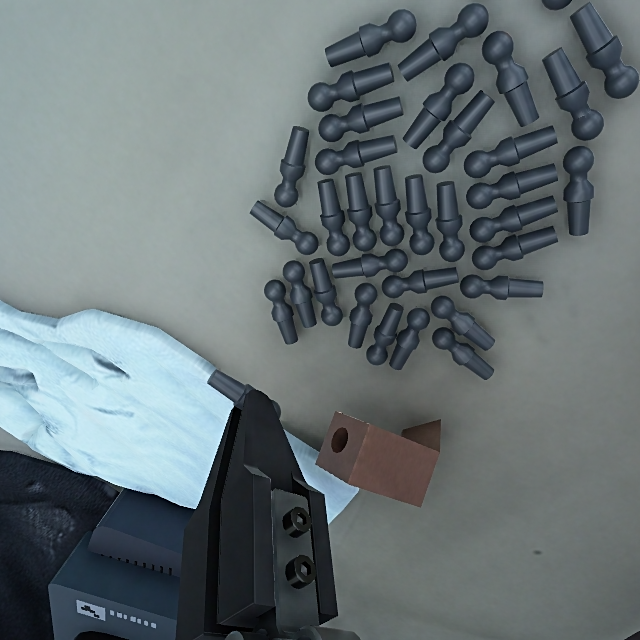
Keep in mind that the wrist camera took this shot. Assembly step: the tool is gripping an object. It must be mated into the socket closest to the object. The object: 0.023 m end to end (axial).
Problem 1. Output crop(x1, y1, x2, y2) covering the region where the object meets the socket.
crop(120, 270, 350, 500)
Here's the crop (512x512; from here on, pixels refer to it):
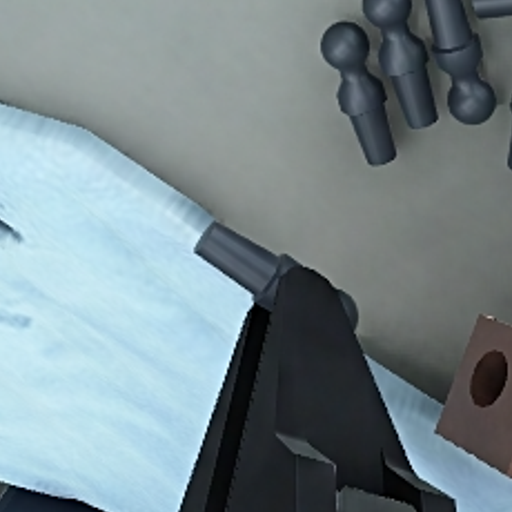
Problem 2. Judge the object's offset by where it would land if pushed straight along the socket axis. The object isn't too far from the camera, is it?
No, it isn't.
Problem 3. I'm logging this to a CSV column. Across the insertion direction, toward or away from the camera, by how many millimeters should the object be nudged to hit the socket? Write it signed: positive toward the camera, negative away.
-2
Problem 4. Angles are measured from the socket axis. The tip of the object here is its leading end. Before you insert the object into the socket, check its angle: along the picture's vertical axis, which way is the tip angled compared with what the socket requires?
Down
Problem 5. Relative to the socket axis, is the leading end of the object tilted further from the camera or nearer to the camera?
nearer
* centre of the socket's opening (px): [488, 378]
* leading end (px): [353, 330]
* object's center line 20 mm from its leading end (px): [224, 249]
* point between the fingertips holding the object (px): [291, 273]
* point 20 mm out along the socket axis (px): [373, 336]
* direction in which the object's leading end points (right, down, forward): [0.78, 0.56, 0.29]
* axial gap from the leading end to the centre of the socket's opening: 25 mm
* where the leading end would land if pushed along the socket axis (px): [497, 383]
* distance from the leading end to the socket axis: 2 mm
